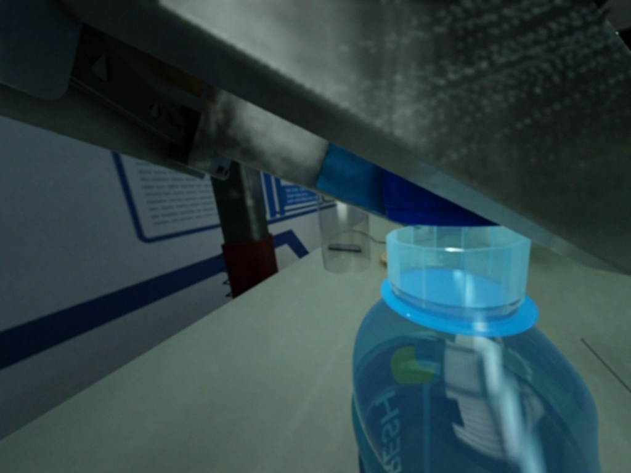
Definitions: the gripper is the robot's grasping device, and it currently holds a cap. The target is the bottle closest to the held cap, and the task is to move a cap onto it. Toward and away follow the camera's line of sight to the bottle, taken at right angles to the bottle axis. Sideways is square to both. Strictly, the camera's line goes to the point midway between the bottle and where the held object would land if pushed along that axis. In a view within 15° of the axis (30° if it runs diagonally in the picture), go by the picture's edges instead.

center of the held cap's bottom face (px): (459, 215)
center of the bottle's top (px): (447, 233)
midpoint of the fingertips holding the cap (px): (483, 206)
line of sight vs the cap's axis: 82°
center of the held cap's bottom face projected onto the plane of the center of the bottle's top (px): (458, 235)
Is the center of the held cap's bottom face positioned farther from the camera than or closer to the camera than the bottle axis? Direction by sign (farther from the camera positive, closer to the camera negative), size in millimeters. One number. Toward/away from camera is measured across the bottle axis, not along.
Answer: -1.4
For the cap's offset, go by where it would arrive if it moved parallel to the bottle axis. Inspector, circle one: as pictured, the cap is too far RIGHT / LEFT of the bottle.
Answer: Right
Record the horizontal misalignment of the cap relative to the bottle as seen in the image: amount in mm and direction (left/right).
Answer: 2.9 mm right
